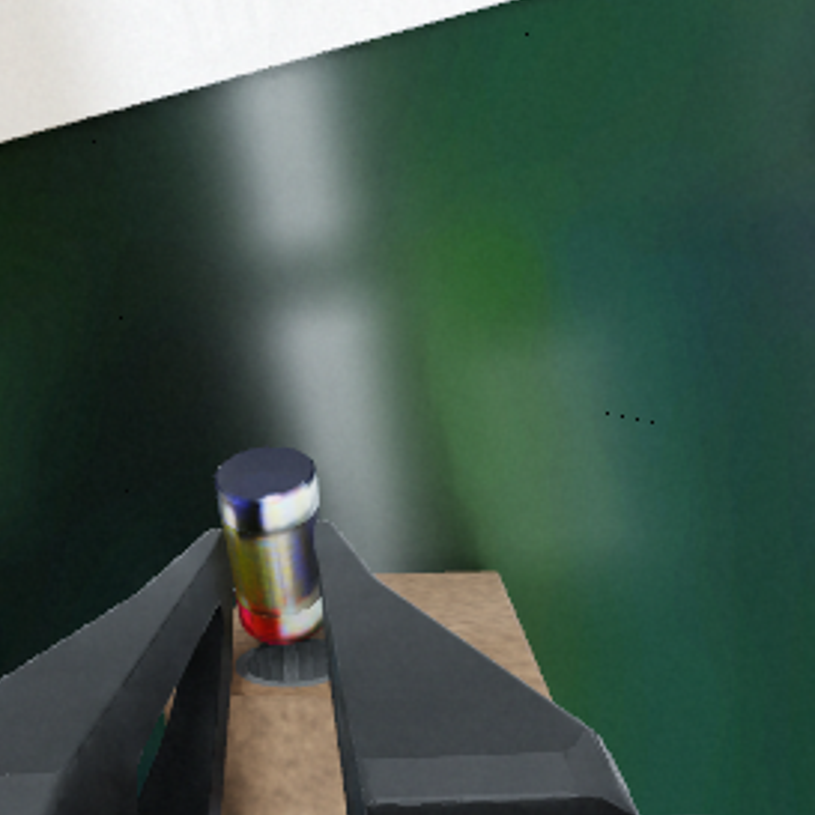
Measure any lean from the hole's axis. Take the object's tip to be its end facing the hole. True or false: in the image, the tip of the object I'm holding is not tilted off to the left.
True
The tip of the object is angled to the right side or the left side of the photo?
It is angled to the right side.
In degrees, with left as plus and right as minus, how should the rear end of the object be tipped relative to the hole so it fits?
-3°
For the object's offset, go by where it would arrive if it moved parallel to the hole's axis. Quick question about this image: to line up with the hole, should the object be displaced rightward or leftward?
It should be displaced rightward.
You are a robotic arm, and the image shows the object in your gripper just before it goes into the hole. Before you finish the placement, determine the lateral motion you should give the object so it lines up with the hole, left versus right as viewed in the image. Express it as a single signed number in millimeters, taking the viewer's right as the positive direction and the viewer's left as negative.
+1.3 mm
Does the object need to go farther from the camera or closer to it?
Closer to the camera, by 5.9 mm.
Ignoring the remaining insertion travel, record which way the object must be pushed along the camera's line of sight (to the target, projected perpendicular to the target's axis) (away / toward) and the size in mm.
Toward, 5.9 mm
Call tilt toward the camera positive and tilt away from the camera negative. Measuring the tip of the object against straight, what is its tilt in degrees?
-25°
